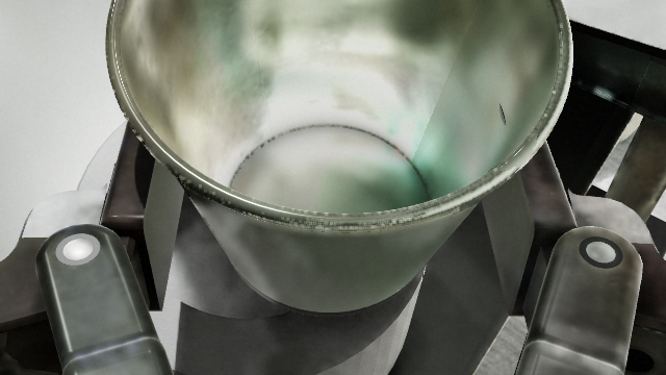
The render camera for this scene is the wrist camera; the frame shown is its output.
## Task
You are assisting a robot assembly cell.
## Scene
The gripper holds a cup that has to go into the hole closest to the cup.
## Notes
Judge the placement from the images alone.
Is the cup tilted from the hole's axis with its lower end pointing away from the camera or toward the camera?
away
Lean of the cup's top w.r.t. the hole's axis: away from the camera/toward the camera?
toward
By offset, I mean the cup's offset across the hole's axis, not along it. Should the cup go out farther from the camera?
Yes
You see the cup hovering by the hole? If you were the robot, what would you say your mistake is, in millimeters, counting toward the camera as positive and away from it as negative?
+7 mm
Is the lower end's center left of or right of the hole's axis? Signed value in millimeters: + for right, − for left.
17
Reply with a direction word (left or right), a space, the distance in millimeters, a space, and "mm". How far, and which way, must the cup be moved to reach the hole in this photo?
left 17 mm
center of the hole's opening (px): [252, 209]
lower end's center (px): [327, 218]
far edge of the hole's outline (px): [251, 116]
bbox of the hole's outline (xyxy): [134, 116, 368, 318]
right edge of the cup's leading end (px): [433, 214]
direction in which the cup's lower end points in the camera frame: [-0.03, 0.50, 0.86]
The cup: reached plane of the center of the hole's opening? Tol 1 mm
no
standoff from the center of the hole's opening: 7 mm
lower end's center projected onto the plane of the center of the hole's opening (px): [327, 233]
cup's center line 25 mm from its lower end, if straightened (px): [330, 152]
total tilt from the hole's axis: 2.5°
